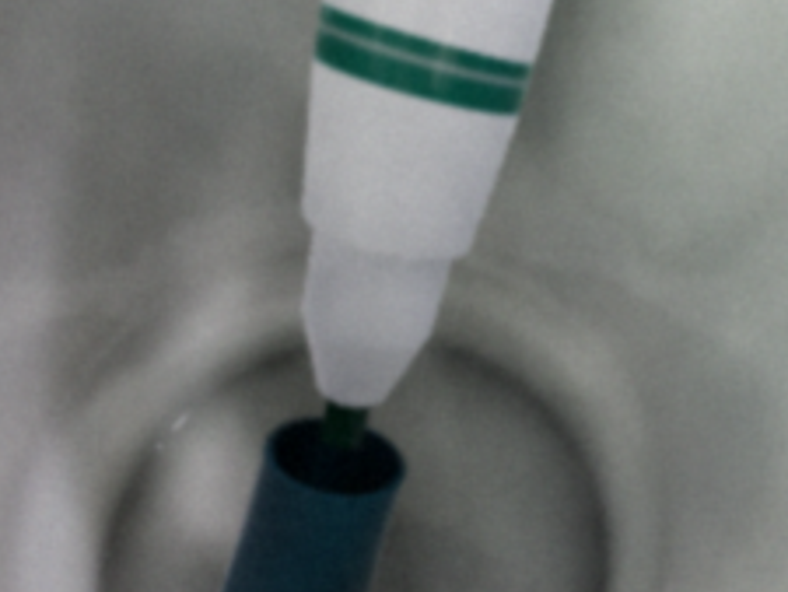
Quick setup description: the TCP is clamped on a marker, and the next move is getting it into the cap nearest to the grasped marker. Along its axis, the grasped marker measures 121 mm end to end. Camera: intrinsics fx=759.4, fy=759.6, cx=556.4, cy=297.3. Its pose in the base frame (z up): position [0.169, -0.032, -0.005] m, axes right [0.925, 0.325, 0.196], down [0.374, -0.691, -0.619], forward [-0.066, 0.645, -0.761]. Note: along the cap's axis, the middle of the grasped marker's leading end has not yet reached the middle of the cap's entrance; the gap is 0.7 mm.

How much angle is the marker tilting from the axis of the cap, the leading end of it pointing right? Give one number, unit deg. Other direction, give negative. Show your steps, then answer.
Leading end at (341, 450)
30 mm back along its center line: (404, 170)
If it were straight, that would be at (425, 174)
The difference has a component of 21.7 px left
At about 11.39 px/mm, that's 21.7 / 11.39 = 1.9 mm
Its rear end leans asin(1.9 / 30) = 4° that way, so its leading end points right
Final answer: +4
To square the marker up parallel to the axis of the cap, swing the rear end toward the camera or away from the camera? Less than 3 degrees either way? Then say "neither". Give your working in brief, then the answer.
If it were straight, the marker would be seen about 57° from end-on
It's seen about 56° from end-on
Its rear end leans 57 - 56 = 1° toward the camera, so its leading end points away from the camera
Final answer: neither
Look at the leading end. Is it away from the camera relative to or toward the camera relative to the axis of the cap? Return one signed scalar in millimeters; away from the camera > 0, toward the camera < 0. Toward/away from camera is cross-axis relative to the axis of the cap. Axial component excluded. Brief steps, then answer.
Leading end at (341, 450), cap at (337, 455)
Gap along the axis ≈ 0.7 mm
Pushed straight in, it lands at (339, 455)
Its miss has a component of 0.6 px away from the camera
Scale that way ≈ 5.55 px/mm
Offset = 0.6 / 5.55 = 0.1 mm
Final answer: +0.1
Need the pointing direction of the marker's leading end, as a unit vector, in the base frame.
[0.06, -0.50, -0.86]
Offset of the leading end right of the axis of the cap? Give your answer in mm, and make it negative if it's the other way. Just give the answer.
+0.2
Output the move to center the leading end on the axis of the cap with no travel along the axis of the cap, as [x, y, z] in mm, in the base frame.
[-0.2, -0.1, 0.1]
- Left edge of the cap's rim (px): (273, 440)
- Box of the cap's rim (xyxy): [271, 420, 399, 495]
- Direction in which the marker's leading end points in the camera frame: [-0.28, 0.90, 0.33]
